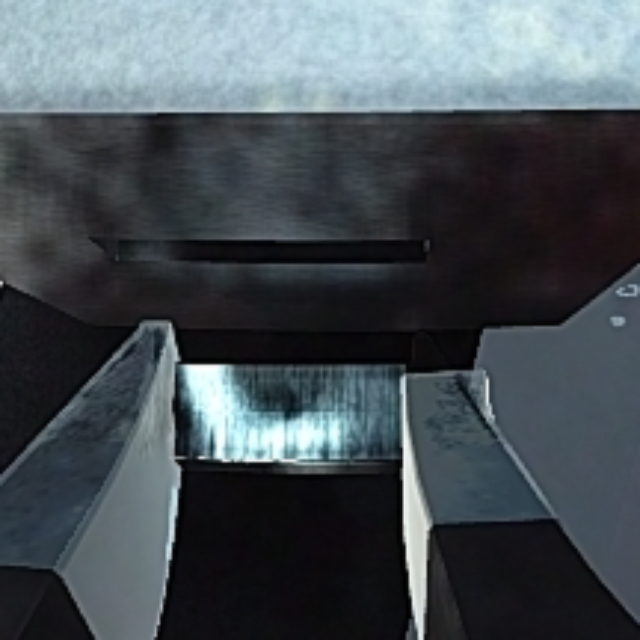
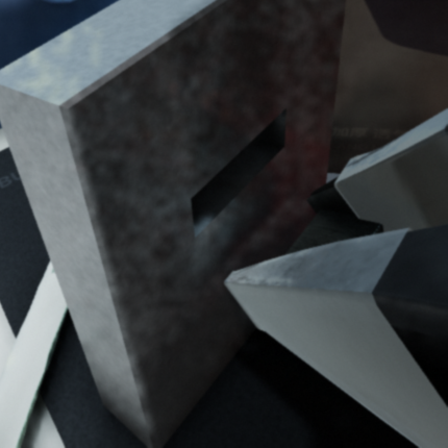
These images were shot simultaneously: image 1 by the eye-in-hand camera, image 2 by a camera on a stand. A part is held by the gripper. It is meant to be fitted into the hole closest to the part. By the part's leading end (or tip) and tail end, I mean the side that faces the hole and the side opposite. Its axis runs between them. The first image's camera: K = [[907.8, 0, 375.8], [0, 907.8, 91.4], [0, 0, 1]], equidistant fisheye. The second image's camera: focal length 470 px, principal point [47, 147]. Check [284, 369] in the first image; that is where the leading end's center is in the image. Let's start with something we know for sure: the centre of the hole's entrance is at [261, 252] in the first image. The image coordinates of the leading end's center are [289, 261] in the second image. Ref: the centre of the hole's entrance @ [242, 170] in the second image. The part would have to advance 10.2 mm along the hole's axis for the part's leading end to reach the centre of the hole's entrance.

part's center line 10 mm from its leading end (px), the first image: [281, 447]
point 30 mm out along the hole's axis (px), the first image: [256, 546]
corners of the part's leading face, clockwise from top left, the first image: [161, 360], [405, 360], [405, 375], [172, 375]
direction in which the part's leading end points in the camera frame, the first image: [-0.01, -0.81, 0.58]
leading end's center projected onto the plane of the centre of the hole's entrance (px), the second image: [244, 240]
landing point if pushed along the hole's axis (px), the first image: [285, 288]
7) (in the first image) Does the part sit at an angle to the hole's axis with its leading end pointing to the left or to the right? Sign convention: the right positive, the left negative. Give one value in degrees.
1
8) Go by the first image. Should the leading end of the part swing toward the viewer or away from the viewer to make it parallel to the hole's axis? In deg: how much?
13° toward
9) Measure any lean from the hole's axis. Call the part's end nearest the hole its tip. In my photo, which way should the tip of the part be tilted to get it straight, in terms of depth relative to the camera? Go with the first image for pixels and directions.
Toward the camera
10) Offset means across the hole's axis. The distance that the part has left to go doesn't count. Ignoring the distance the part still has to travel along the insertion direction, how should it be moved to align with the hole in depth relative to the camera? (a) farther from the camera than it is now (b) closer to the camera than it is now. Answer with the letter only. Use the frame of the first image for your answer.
b
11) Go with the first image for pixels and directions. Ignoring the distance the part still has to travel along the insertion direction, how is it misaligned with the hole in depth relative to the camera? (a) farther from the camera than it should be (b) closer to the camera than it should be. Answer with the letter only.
a
